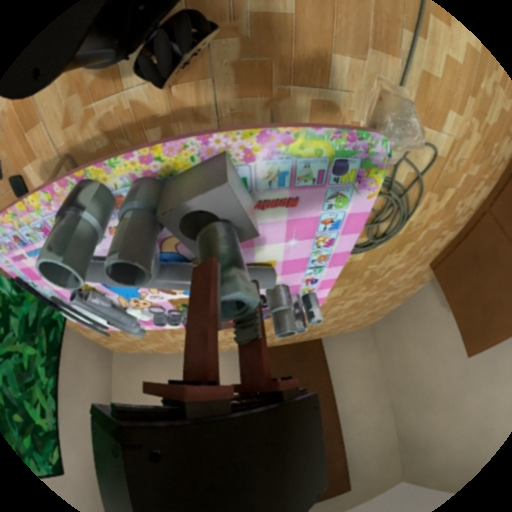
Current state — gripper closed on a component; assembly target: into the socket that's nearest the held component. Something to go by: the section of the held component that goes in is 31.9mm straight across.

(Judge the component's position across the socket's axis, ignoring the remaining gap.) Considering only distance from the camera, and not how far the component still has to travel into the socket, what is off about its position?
It is too far from the camera

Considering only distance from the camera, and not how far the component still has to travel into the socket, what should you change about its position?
Move it closer to the camera

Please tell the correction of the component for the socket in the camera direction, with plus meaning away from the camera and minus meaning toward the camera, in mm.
-4.9 mm

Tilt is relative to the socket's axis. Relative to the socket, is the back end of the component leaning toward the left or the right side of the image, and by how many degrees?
Toward the right side, 6 degrees

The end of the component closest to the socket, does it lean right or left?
It leans left.

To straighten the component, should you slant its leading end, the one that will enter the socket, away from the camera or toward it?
toward

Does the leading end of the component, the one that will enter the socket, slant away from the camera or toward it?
away

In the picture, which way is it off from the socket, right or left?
right
